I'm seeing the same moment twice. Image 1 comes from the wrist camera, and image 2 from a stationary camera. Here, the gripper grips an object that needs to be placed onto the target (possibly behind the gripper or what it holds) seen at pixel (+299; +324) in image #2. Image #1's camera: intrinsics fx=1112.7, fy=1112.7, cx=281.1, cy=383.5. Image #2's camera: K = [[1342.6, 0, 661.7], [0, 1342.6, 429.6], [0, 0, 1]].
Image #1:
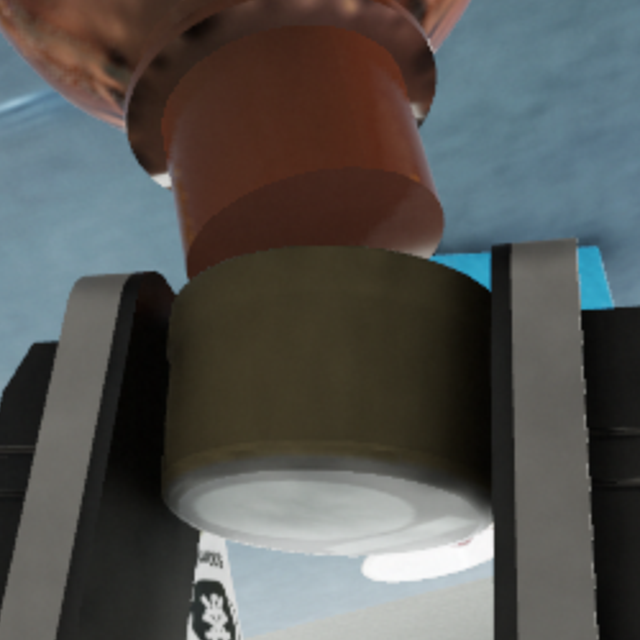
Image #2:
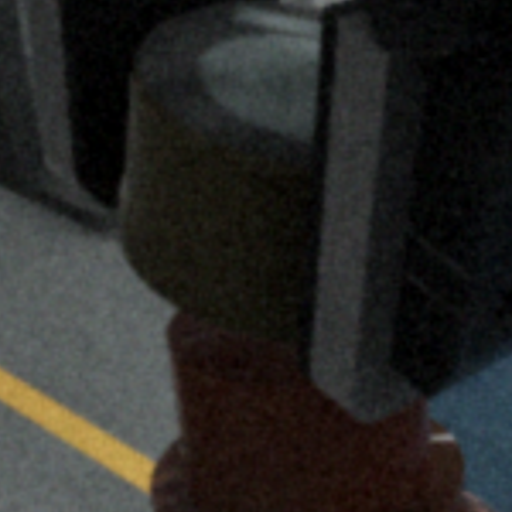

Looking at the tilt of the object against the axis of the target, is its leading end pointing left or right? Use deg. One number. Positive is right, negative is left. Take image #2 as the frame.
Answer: -9
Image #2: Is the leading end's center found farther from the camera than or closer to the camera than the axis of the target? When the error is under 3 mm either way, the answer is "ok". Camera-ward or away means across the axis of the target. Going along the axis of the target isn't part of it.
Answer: ok
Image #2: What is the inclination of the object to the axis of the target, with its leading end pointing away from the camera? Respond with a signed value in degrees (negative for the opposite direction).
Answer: 12
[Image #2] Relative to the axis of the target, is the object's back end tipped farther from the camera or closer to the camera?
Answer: closer
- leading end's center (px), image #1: x=338, y=327
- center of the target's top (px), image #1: x=315, y=251
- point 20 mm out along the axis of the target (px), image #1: x=361, y=440
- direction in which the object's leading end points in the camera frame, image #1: [0.06, -0.92, 0.39]
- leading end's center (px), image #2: x=291, y=243
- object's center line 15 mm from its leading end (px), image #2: x=307, y=104
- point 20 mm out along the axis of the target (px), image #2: x=283, y=128
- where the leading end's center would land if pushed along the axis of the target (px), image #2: x=298, y=323
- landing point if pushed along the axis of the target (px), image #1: x=319, y=251
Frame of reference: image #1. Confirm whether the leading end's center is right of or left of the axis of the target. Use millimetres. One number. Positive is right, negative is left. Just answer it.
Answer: 0.4
